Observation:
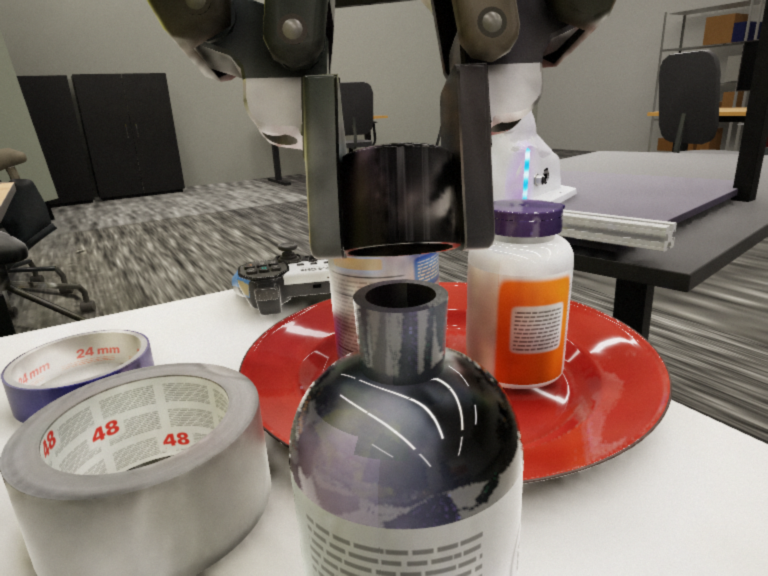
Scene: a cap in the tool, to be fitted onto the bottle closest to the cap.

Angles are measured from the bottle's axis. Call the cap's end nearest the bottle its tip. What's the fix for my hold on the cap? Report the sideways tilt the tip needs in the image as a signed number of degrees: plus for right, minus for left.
-2°
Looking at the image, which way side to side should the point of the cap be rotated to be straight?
Left
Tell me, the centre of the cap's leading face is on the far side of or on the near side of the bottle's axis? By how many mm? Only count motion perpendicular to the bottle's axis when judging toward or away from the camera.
3 mm to the near side
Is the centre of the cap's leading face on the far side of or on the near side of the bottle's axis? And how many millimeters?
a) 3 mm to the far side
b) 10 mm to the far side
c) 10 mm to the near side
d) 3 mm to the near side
d
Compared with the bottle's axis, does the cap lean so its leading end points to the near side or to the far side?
Near side
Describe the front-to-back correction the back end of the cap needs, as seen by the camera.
Leaning toward the camera
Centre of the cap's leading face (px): (400,250)
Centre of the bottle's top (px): (400,294)
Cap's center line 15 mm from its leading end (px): (396,183)
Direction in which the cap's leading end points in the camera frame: [0.06, 1.00, -0.03]
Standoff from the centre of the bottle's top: 12 mm
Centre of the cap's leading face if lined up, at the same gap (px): (398,246)
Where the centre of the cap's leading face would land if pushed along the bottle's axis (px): (402,299)
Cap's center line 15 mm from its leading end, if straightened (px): (398,182)
